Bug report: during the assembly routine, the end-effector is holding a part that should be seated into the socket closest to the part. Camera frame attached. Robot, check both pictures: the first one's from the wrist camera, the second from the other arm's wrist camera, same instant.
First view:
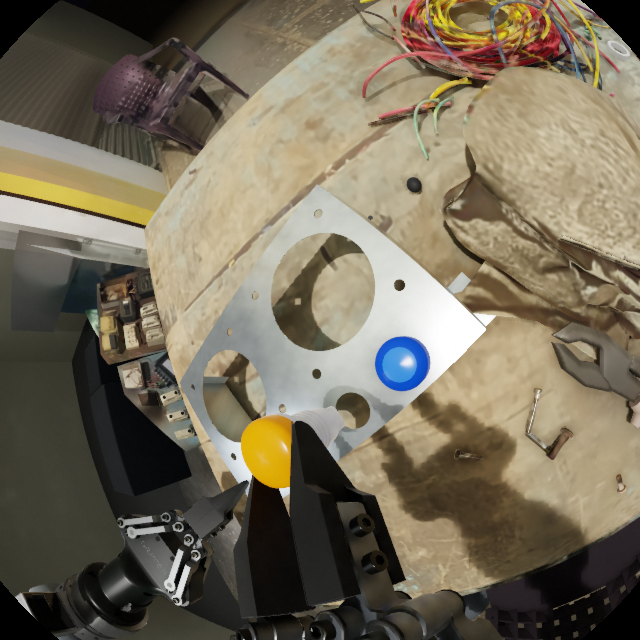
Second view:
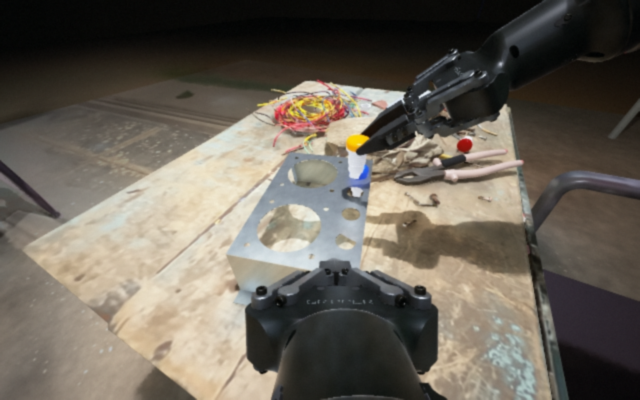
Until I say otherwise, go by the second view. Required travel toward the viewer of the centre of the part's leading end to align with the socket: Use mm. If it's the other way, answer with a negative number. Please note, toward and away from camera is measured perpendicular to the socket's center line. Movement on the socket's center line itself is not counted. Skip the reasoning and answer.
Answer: 0.4
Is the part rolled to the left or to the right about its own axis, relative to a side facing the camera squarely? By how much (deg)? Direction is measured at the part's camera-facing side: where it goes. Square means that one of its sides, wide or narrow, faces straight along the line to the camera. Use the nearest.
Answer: Unclear from this view: probably between 33 deg left and 0 deg. A closer look or another angle would help.
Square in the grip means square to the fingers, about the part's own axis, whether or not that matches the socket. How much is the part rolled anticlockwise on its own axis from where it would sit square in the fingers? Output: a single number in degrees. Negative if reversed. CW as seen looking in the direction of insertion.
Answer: -14
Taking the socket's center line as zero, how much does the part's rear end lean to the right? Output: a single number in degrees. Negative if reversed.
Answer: 1
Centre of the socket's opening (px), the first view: [352, 410]
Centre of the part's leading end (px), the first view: [330, 420]
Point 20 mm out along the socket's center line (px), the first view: [336, 420]
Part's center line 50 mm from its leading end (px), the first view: [264, 458]
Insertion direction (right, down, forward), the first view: [0.49, 0.04, 0.87]
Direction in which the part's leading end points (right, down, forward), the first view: [0.48, 0.03, 0.88]
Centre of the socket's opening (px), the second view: [355, 192]
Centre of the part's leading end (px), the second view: [355, 175]
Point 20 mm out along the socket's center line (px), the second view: [356, 179]
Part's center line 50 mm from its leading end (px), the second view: [359, 138]
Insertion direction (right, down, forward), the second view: [0.03, 0.75, 0.66]
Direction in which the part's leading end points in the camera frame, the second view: [0.02, 0.74, 0.67]
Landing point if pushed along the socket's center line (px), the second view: [354, 191]
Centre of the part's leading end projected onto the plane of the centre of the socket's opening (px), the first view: [350, 408]
